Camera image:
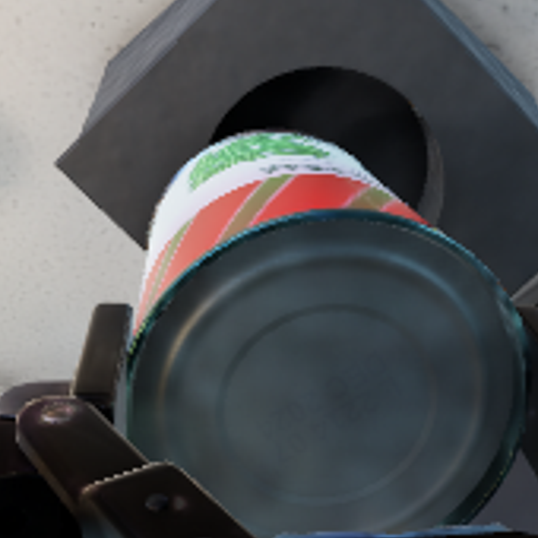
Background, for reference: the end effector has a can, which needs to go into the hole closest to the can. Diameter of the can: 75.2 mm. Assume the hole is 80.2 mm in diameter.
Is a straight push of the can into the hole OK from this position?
No. Swing the can's back end 6° left and 4° away from the camera, pivoting on its leading end. Shift the can 17.7 mm right and 11.0 mm towards the camera. Then guide it straight in.
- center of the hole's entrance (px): [323, 189]
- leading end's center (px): [271, 253]
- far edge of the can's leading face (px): [283, 367]
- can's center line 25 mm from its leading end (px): [280, 277]
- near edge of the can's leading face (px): [258, 129]
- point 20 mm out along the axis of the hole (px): [326, 207]
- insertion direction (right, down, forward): [0.11, -0.25, 0.96]
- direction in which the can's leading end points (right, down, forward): [0.01, -0.17, 0.99]
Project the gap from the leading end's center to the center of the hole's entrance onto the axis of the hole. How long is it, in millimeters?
Hard to tell from this far: roughly 19 to 48 mm. A closer look would help.
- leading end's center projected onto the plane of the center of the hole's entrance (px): [272, 226]
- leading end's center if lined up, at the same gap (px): [327, 212]
